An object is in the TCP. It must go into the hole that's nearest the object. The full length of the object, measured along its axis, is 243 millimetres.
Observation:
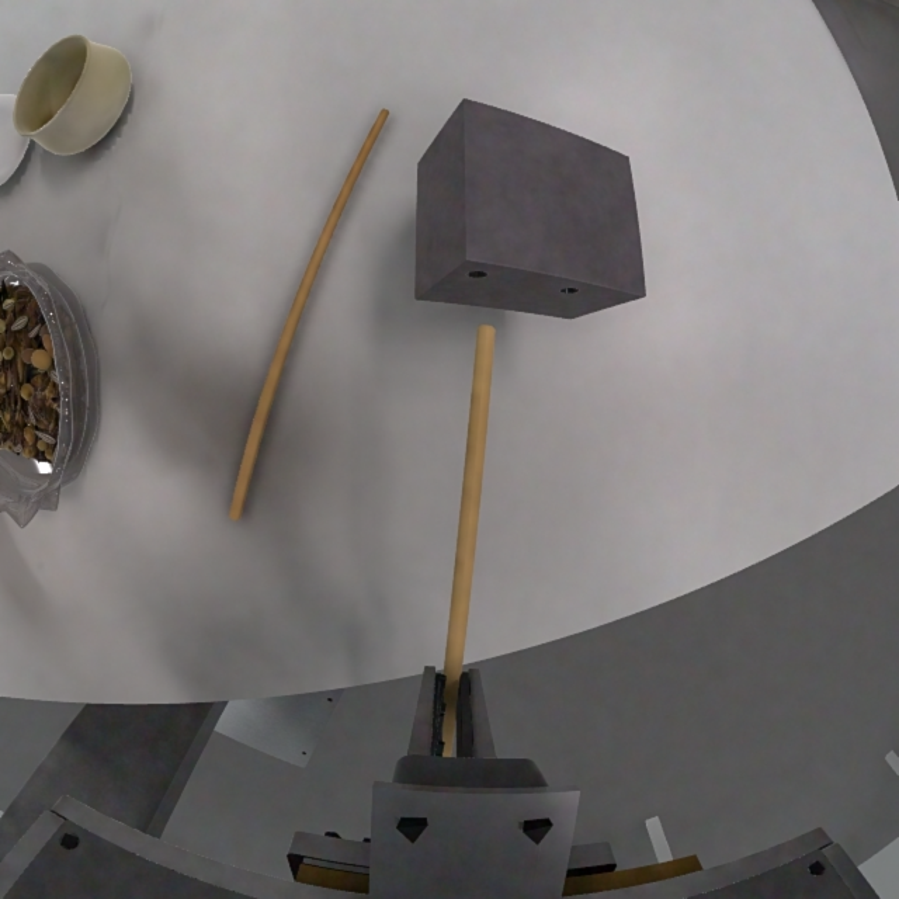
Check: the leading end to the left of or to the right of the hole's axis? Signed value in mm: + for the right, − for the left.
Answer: 2
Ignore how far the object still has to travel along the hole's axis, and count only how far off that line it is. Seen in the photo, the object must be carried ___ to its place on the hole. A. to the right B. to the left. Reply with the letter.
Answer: B
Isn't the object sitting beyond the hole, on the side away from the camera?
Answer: No
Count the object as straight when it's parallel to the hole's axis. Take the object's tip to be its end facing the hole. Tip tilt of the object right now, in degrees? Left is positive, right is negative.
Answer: -5°
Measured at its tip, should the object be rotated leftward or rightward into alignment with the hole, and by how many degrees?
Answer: Leftward, 5°
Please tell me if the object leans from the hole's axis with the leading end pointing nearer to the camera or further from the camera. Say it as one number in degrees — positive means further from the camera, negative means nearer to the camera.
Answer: -11
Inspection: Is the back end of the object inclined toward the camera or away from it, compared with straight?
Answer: The back end is inclined 11° away from the camera.
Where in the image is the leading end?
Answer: [486, 325]
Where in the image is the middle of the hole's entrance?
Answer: [477, 274]
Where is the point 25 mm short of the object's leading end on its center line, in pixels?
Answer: [478, 417]
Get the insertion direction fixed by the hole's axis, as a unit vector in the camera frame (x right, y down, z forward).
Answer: [0.00, -1.00, -0.05]
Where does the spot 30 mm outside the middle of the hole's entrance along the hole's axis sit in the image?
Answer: [478, 377]
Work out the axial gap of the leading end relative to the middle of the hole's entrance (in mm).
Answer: 17
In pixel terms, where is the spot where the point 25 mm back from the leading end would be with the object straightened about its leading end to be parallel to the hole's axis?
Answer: [487, 419]
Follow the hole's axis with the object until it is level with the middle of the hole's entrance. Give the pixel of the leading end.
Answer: [485, 266]
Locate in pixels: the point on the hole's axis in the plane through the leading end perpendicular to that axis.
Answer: [477, 330]
